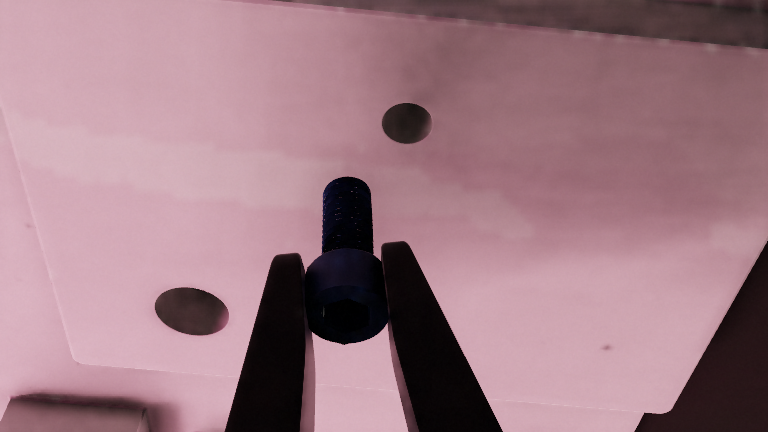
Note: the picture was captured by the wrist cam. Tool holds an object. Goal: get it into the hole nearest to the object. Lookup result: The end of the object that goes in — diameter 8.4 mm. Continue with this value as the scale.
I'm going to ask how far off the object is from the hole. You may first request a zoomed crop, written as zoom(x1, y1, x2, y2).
zoom(220, 50, 580, 410)
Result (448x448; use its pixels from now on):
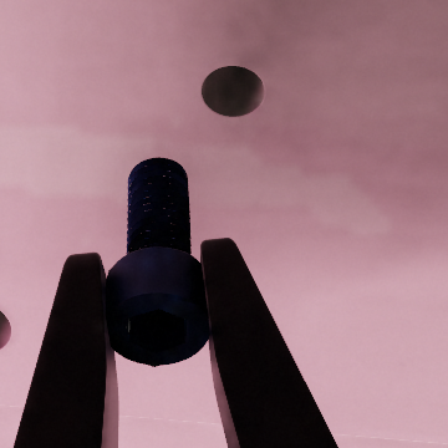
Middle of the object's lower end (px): (157, 178)
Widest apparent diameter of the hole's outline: 62 px
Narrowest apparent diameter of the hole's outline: 49 px
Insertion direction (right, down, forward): [0.04, -0.68, 0.73]
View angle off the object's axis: 39°
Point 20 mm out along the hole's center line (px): (229, 183)
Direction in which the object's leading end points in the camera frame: [-0.04, -0.65, 0.76]

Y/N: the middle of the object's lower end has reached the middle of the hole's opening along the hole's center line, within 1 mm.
No
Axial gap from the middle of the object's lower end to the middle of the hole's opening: 15 mm
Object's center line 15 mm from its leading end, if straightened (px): (148, 256)
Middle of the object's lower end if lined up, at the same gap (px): (230, 158)
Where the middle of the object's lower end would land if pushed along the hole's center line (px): (165, 111)

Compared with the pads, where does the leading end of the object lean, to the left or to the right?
Right

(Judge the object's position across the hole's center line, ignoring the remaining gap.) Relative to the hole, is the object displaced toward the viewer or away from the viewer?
Away from the viewer

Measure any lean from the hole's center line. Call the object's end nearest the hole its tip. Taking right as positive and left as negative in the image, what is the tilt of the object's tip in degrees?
-4°

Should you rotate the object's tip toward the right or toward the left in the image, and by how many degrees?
Toward the right, 4°

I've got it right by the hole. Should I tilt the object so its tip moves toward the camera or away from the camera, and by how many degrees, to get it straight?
Tip toward the camera, 3°
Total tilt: 5°
